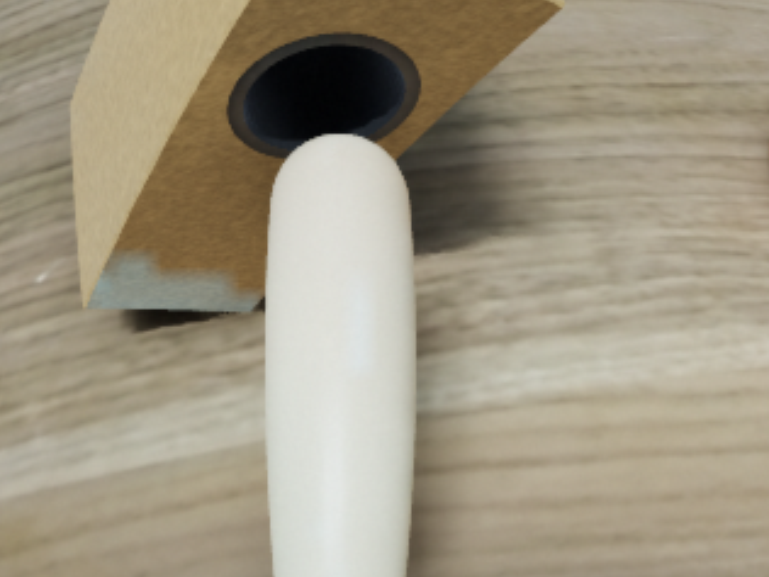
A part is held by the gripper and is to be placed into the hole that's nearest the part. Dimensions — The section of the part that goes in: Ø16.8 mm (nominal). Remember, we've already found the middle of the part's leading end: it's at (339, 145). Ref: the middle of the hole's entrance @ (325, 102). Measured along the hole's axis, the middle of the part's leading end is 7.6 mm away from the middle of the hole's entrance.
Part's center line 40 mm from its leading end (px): (340, 461)
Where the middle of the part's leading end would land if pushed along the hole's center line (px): (327, 103)
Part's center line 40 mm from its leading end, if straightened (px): (417, 448)
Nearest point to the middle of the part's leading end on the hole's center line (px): (337, 144)

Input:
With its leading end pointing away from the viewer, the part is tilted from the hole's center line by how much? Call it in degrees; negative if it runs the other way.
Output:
-3

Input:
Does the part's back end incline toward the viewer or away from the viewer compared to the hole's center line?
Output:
Away

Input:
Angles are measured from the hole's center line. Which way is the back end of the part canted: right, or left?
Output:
It's canted left.
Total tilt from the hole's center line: 13°
